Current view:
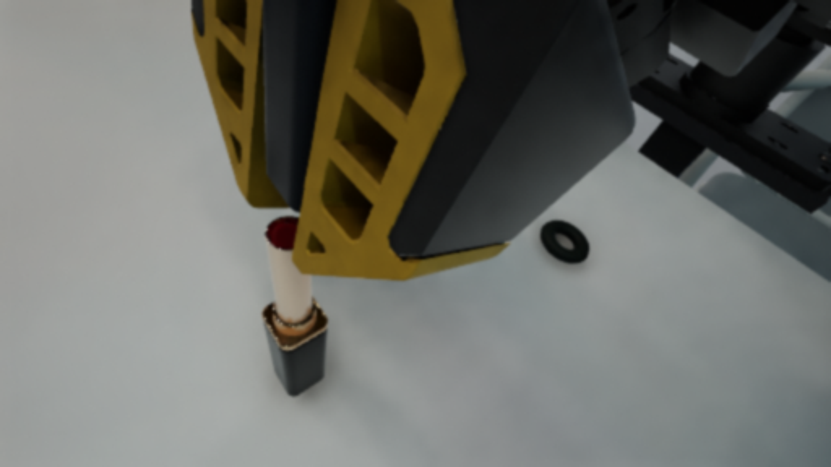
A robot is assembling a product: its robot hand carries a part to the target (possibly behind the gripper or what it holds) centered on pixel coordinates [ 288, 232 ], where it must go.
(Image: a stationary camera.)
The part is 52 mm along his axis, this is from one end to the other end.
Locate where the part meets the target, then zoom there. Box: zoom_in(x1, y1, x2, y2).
zoom_in(200, 20, 470, 290)
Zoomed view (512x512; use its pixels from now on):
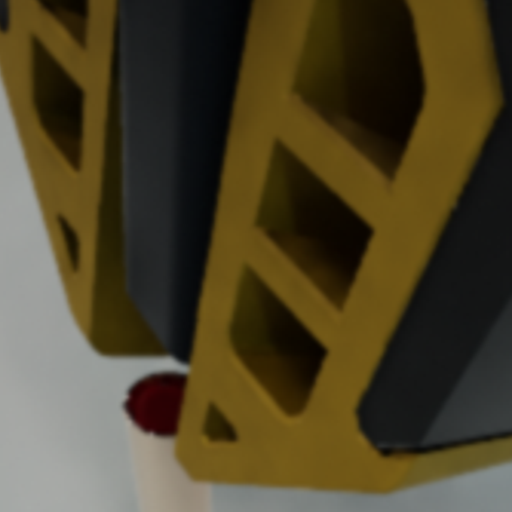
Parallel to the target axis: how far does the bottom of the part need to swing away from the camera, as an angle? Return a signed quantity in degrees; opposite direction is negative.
1
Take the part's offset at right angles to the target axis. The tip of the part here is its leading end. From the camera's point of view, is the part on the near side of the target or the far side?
The far side.
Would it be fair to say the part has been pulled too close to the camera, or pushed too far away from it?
pushed
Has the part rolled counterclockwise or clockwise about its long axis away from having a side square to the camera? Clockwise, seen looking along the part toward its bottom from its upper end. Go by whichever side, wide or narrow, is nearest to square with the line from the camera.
counterclockwise
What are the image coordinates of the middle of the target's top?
(167, 402)
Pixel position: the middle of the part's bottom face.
(213, 304)
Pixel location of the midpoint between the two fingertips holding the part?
(165, 408)
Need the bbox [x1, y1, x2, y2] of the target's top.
[122, 370, 210, 437]
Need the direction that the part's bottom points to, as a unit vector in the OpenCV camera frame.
[-0.26, 0.62, 0.74]
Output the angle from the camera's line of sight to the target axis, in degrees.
38 degrees
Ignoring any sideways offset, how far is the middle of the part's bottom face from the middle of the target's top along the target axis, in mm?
9 mm
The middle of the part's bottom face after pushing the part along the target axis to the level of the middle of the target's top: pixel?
(213, 357)
